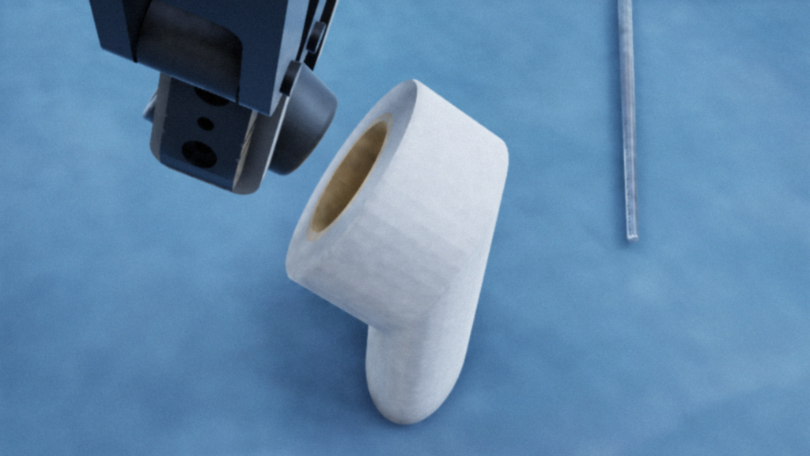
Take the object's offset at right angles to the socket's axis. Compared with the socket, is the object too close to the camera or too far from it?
Too far
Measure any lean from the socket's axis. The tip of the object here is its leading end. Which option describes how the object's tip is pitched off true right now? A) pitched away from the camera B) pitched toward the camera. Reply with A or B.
A
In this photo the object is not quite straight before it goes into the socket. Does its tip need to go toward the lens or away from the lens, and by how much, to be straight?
Toward the lens, 2°
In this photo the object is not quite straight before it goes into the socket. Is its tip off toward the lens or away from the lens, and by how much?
Away from the lens, 2°
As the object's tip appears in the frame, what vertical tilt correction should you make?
Tip tilted up
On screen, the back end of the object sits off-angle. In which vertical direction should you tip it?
Down
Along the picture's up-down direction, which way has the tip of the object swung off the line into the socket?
Downward
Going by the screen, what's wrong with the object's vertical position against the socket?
It's high
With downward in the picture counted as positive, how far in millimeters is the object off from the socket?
-3 mm
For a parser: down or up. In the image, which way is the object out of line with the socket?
up
